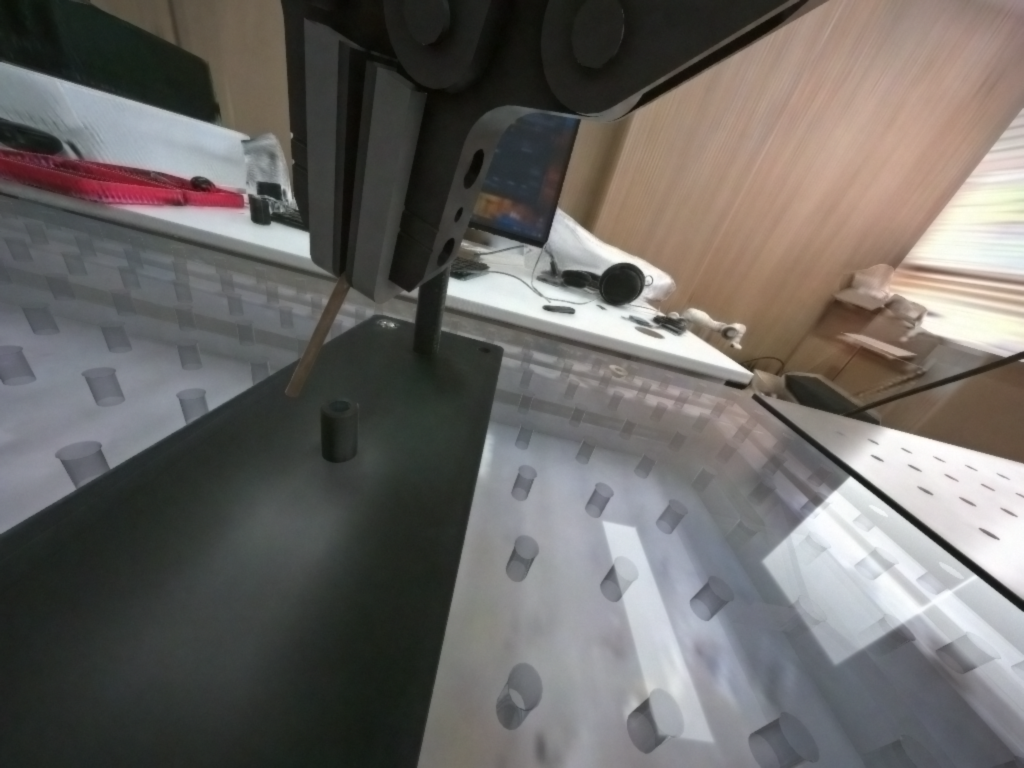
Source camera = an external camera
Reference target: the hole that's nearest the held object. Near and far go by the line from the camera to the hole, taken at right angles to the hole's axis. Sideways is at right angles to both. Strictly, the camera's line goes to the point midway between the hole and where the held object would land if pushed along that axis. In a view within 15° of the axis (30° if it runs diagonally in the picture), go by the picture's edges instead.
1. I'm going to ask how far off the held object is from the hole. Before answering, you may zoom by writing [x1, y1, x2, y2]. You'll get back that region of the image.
[170, 260, 370, 460]
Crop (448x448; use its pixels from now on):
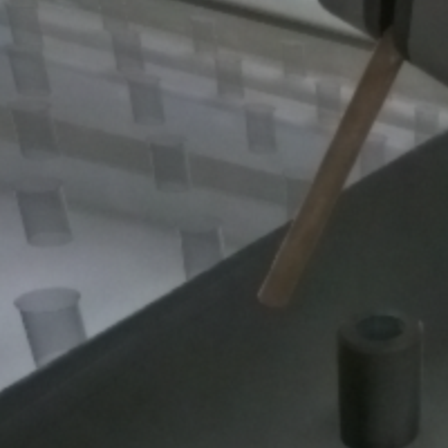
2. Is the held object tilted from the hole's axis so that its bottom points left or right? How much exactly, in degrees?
Left, 22 degrees
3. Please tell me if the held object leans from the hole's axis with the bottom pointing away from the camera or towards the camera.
Towards
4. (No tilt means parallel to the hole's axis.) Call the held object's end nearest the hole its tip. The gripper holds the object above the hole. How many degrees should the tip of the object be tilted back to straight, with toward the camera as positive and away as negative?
-3°
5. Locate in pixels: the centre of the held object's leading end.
(271, 301)
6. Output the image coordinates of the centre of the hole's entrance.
(380, 327)
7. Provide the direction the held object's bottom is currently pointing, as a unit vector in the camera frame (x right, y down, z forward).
[-0.53, 0.83, 0.19]
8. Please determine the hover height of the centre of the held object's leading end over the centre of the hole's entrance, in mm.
1.6 mm
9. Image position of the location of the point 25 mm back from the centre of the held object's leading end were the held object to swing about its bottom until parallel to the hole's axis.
(248, 48)
